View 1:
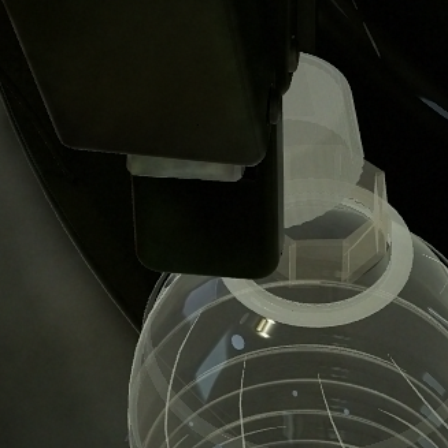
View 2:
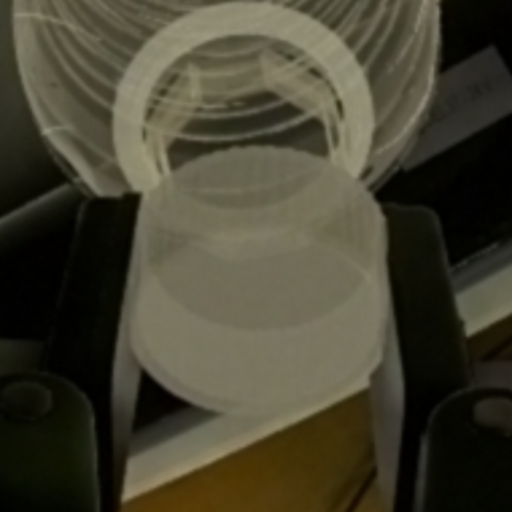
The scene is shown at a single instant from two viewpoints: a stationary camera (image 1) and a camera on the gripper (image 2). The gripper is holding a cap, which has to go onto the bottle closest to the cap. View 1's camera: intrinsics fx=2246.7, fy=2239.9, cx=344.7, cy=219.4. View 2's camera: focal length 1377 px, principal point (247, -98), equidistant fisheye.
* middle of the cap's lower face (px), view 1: (271, 170)
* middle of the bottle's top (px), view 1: (316, 193)
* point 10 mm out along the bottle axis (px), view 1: (317, 149)
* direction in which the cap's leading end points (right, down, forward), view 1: [0.13, 0.75, 0.65]
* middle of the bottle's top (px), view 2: (250, 173)
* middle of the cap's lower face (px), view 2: (260, 248)
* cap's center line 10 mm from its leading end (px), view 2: (259, 307)
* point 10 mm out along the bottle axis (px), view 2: (256, 215)
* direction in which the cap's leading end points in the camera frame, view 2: [0.01, -0.43, 0.90]
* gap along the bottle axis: 5 mm
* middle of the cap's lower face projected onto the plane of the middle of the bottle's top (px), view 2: (256, 227)
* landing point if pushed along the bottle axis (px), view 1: (271, 192)
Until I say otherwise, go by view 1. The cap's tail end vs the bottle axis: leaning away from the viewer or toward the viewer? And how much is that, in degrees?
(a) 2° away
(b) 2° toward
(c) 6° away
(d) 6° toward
c
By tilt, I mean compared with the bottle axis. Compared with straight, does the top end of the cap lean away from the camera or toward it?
away
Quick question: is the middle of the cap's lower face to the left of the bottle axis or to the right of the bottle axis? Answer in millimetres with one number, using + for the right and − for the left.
-7
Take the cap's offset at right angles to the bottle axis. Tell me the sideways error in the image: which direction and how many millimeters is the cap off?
Left, 7 mm
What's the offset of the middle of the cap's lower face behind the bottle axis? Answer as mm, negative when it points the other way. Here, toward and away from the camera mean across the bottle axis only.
0
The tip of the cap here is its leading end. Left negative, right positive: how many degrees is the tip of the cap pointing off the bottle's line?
9°
